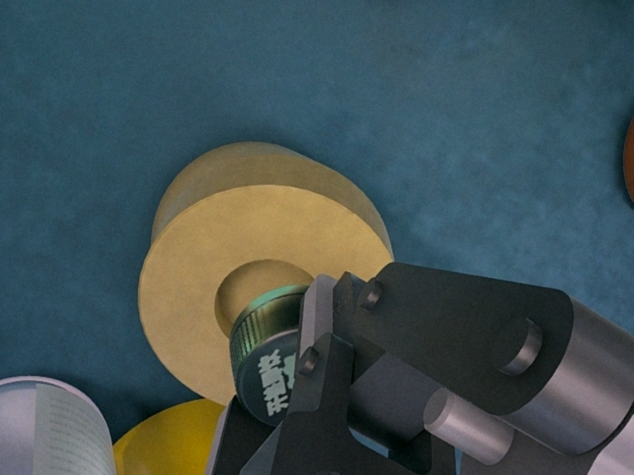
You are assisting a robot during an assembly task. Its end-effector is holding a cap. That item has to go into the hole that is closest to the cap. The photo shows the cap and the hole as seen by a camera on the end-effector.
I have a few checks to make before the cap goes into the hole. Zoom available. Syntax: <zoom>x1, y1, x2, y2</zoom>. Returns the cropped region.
<zoom>100, 115, 460, 475</zoom>
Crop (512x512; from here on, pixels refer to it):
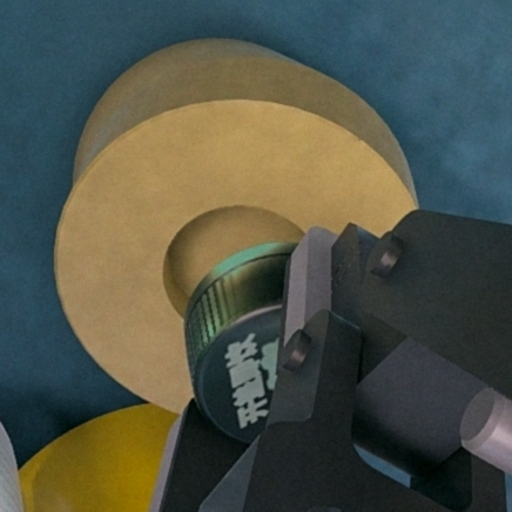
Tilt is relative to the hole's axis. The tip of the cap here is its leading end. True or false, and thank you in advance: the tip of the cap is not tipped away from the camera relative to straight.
True
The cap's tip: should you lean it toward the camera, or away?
away
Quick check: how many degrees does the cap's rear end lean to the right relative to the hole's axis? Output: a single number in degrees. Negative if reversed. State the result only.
12
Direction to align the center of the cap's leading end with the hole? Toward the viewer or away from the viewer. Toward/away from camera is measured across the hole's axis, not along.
away
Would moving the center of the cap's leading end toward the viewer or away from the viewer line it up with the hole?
away
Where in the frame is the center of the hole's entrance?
[241, 276]
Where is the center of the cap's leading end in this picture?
[273, 317]
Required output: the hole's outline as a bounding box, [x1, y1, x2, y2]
[162, 205, 321, 342]
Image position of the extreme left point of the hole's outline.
[162, 270]
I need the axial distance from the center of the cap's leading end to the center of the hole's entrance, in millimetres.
34.2
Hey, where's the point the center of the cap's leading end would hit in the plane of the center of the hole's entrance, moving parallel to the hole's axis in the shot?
[277, 224]
